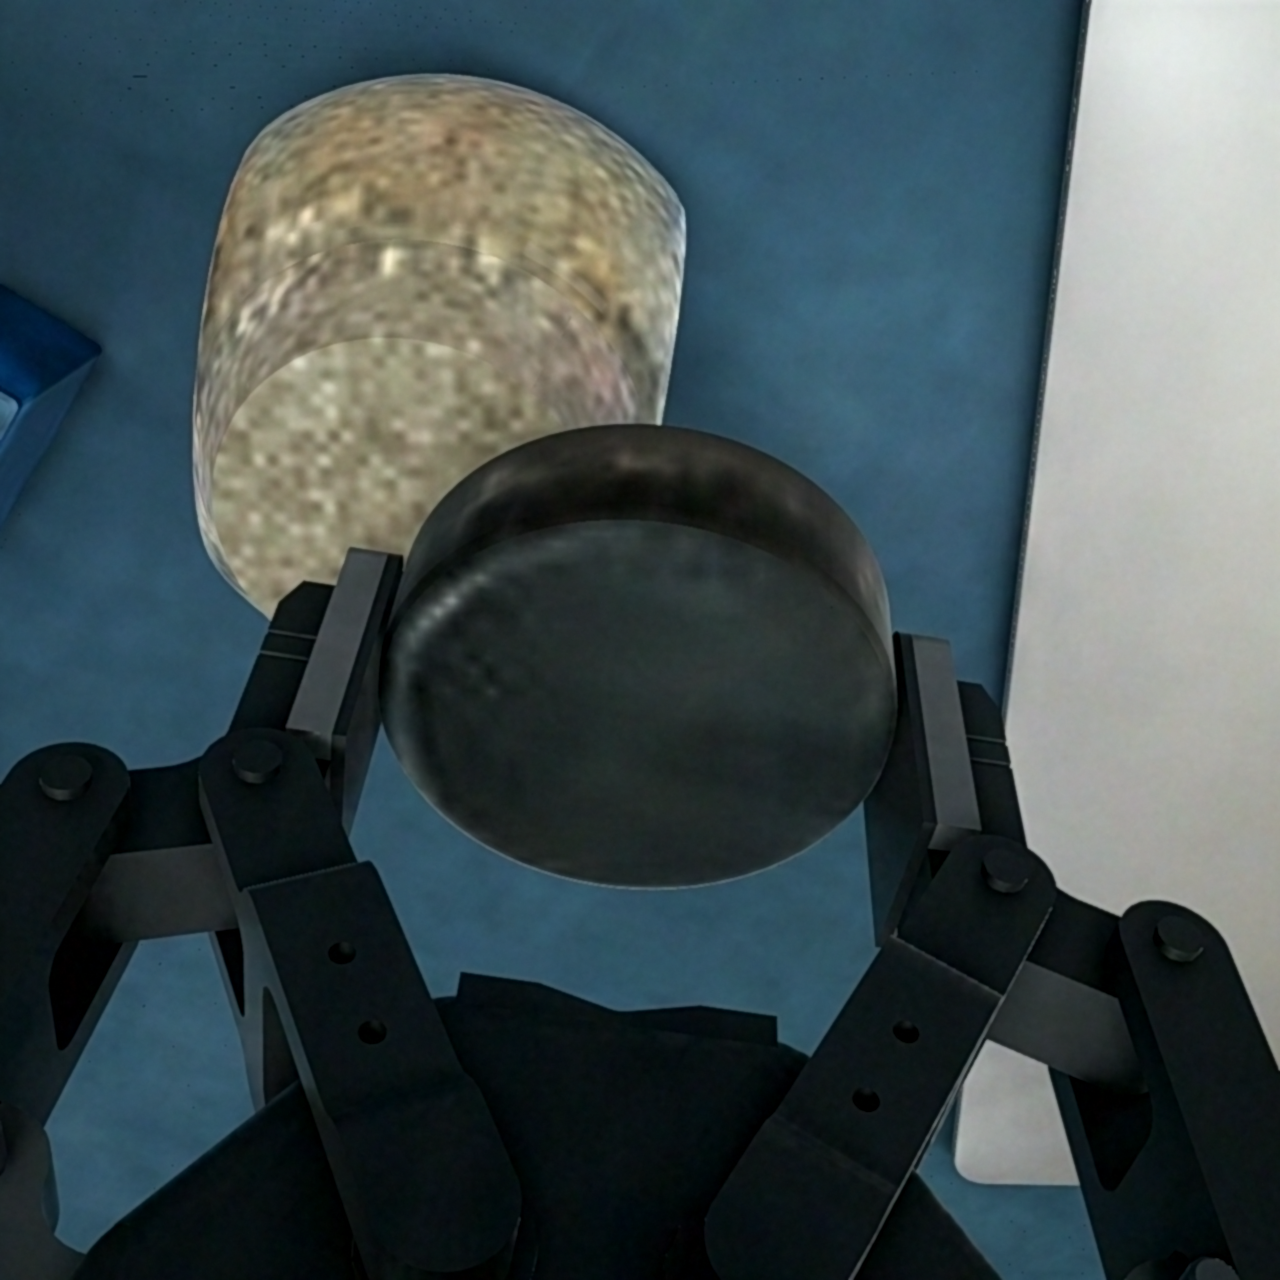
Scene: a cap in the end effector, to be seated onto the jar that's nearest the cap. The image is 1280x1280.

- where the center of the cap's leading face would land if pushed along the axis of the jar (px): (645, 568)
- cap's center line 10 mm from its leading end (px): (638, 677)
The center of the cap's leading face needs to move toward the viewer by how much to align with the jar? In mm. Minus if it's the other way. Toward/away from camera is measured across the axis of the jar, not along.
+0.8
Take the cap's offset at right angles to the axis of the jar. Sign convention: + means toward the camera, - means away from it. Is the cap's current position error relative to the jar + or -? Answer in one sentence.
The error is -.
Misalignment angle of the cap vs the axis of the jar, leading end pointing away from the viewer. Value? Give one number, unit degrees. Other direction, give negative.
-10
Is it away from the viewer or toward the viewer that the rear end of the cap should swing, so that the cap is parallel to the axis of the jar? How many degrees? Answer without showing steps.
10° toward
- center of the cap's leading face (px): (643, 627)
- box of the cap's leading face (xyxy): [401, 423, 888, 793]
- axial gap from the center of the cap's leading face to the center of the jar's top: 16.5 mm
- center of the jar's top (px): (404, 520)
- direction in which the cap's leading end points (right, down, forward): [0.06, -0.66, 0.75]
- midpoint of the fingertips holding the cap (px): (640, 648)
